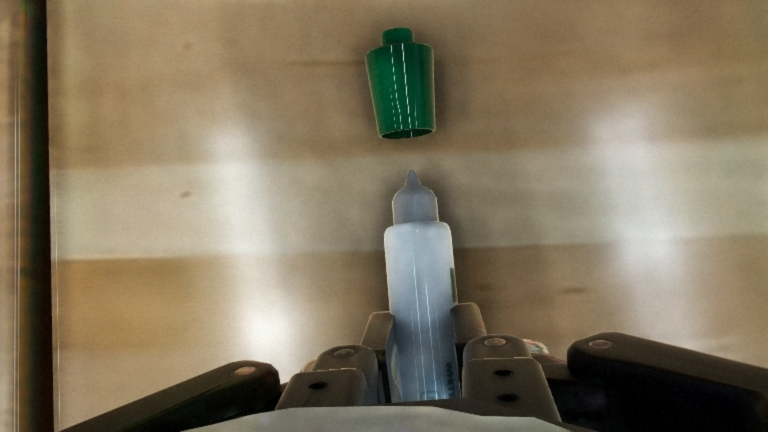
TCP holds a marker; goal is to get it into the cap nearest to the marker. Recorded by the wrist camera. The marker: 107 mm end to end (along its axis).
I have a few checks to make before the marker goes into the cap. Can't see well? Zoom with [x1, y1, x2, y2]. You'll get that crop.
[280, 60, 570, 350]
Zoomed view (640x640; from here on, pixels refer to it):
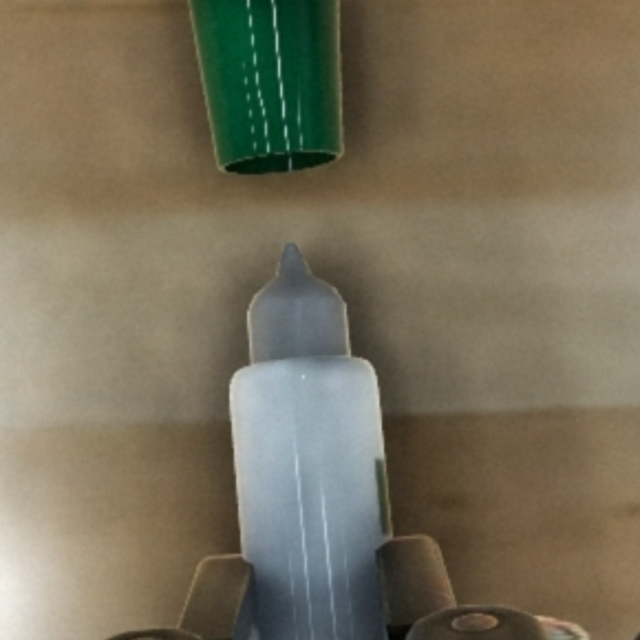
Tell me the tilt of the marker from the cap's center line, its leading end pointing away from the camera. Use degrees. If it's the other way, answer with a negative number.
7
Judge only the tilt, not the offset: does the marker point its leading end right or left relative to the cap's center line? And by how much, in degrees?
right, 1°
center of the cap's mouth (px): (280, 163)
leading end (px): (290, 243)
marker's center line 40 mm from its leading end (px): (319, 577)
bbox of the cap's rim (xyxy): [224, 151, 337, 173]
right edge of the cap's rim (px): (337, 156)
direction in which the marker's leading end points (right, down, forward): [-0.08, -0.98, 0.16]
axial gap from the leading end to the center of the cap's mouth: 10 mm
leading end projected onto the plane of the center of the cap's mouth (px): (282, 165)
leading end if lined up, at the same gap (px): (288, 242)
